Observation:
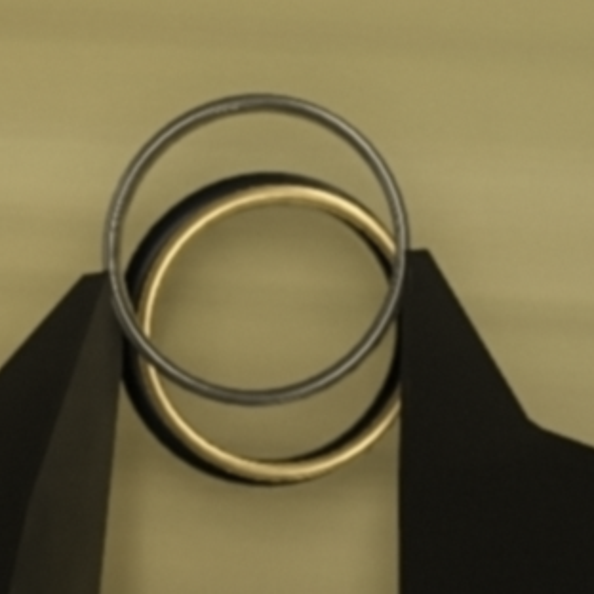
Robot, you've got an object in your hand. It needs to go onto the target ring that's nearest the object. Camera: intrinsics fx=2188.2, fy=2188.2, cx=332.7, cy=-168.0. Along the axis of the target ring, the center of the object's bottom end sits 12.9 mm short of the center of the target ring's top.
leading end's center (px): [258, 250]
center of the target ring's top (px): [280, 328]
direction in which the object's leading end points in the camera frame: [0.07, 0.31, 0.95]
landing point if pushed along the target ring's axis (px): [274, 268]
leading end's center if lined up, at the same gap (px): [264, 315]

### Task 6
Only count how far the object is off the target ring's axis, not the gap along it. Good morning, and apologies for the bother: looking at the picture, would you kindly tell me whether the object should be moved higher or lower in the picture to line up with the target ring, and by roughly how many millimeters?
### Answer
Lower, by 4 mm

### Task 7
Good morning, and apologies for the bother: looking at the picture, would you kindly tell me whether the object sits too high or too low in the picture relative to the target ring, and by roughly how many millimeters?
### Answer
Too high, by 4 mm
